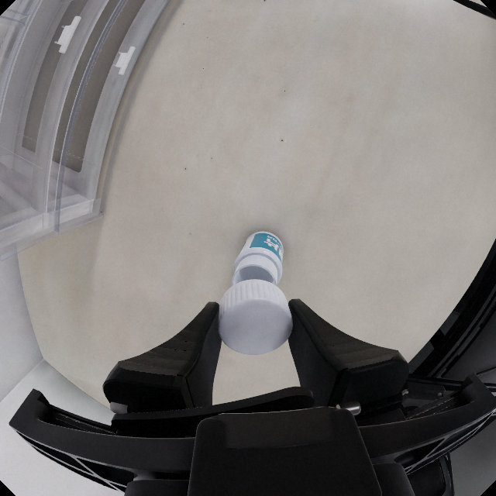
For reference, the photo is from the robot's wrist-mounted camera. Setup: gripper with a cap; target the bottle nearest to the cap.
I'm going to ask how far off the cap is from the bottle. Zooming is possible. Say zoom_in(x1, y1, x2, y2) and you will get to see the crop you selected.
zoom_in(180, 230, 330, 380)
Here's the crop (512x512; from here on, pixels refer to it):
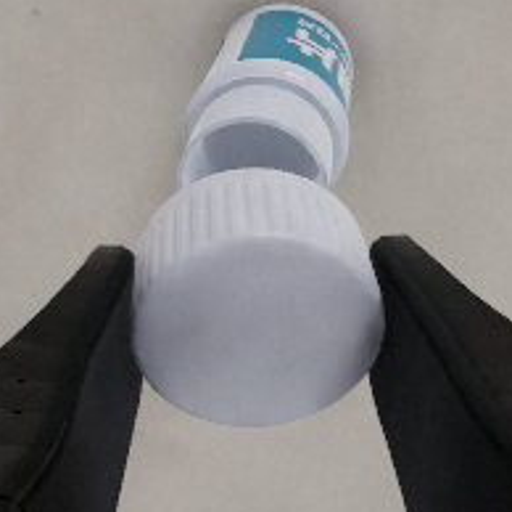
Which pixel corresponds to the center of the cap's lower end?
(250, 268)
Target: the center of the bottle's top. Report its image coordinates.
(252, 187)
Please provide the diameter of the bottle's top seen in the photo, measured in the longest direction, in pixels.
154
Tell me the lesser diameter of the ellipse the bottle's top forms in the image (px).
132
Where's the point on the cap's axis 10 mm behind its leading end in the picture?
(255, 307)
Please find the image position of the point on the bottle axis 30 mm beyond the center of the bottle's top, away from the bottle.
(228, 273)
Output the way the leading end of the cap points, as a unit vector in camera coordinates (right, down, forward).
[-0.05, -0.34, 0.94]
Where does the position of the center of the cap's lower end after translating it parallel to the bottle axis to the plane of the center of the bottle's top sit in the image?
(276, 159)
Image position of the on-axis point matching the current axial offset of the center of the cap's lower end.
(220, 299)
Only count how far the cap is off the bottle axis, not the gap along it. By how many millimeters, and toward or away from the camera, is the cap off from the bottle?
7.5 mm toward the camera.
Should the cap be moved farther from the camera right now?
Yes
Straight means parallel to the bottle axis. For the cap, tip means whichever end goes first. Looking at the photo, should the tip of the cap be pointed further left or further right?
It should be pointed further right.
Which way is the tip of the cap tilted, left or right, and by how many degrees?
Left, 11.3 degrees
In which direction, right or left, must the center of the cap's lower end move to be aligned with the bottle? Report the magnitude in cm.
0.33 cm left
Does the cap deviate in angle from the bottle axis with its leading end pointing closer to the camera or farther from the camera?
farther
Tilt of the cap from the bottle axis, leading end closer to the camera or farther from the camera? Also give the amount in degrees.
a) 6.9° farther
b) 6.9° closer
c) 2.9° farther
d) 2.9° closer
c
